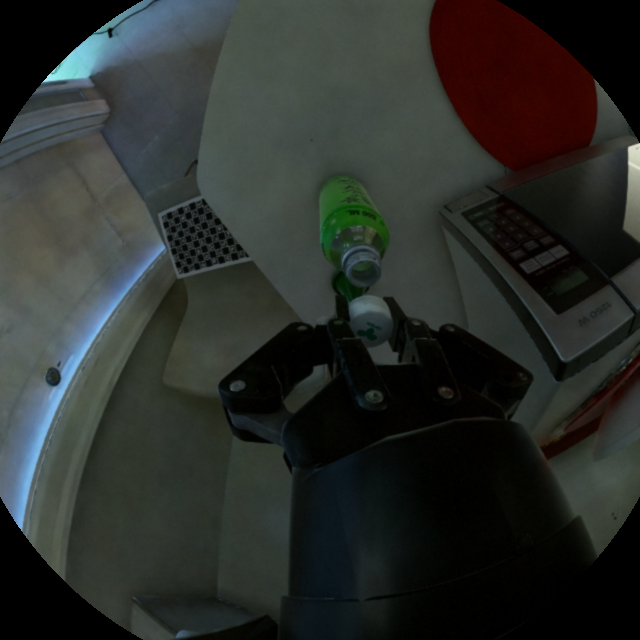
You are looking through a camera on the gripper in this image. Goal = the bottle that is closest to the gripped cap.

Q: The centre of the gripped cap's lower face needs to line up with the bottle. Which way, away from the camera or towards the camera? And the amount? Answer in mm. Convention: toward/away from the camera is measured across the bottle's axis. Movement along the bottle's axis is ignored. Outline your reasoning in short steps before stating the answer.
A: Leading end at [366, 313], bottle at [364, 274]
Gap along the axis ≈ 35.7 mm
Pushed straight on, it lands at [359, 281]
Its miss has a component of 5.8 px away from the camera
Scale that way ≈ 1.08 px/mm
Offset = 5.8 / 1.08 = 5.4 mm
So: Towards, 5.4 mm
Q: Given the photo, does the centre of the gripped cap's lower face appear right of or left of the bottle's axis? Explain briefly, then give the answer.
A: Leading end at [366, 313], bottle at [364, 274]
Gap along the axis ≈ 35.7 mm
Pushed straight on, it lands at [359, 281]
Its miss has a component of 6.4 px left
Scale that way ≈ 1.33 px/mm
Offset = 6.4 / 1.33 = 4.8 mm
So: Left
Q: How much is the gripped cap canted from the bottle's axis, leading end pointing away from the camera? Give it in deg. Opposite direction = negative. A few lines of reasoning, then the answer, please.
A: If it were straight, the gripped cap would be seen about 44° from end-on
It's seen about 37° from end-on
Its back end leans 44 - 37 = 7° towards the camera, so its leading end points away from the camera
So: +7
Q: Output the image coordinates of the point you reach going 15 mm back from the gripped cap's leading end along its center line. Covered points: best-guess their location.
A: [369, 328]
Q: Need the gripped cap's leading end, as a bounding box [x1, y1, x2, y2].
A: [343, 294, 388, 331]
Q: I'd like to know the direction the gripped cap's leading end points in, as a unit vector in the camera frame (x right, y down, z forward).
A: [0.01, -0.61, 0.79]
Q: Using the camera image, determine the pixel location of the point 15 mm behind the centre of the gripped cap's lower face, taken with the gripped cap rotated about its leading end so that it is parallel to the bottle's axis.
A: [369, 330]
